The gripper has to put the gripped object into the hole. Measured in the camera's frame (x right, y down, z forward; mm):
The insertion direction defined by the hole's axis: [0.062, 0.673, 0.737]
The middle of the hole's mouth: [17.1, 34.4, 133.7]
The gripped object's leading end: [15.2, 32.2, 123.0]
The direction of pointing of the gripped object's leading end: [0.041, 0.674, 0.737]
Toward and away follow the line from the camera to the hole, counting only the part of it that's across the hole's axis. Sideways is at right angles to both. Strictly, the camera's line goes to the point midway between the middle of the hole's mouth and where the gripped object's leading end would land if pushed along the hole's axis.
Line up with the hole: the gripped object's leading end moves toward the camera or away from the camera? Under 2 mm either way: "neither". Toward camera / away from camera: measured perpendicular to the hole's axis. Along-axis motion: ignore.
away

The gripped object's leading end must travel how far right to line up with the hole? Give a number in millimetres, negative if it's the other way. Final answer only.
0.5

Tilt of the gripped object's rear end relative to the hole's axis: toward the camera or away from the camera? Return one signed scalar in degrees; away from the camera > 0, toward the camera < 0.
0

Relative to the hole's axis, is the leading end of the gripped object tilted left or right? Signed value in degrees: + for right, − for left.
-1
